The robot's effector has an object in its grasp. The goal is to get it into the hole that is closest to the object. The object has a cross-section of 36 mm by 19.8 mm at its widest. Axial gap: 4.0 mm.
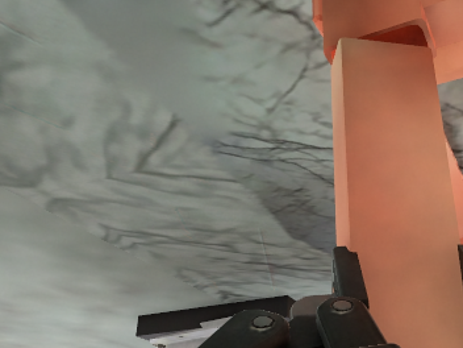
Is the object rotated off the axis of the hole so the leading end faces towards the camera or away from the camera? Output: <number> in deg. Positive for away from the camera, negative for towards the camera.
1

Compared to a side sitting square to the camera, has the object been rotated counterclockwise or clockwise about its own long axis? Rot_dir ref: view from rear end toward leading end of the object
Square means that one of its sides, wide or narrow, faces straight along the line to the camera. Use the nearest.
Clockwise

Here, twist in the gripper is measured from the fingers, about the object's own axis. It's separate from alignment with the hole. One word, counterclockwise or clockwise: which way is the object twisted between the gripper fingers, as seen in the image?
clockwise

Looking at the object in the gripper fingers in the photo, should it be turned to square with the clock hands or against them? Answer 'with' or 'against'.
against

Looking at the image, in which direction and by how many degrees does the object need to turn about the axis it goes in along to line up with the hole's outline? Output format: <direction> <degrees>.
counterclockwise 33

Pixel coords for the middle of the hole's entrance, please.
(380, 53)

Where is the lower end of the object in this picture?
(380, 60)

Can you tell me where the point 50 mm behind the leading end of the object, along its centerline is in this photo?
(390, 171)

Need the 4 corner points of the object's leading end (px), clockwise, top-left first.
(339, 36), (433, 47), (416, 81), (329, 72)

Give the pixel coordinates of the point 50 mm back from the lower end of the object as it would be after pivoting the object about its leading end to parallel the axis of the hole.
(390, 172)

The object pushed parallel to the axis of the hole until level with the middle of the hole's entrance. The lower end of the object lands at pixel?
(379, 52)
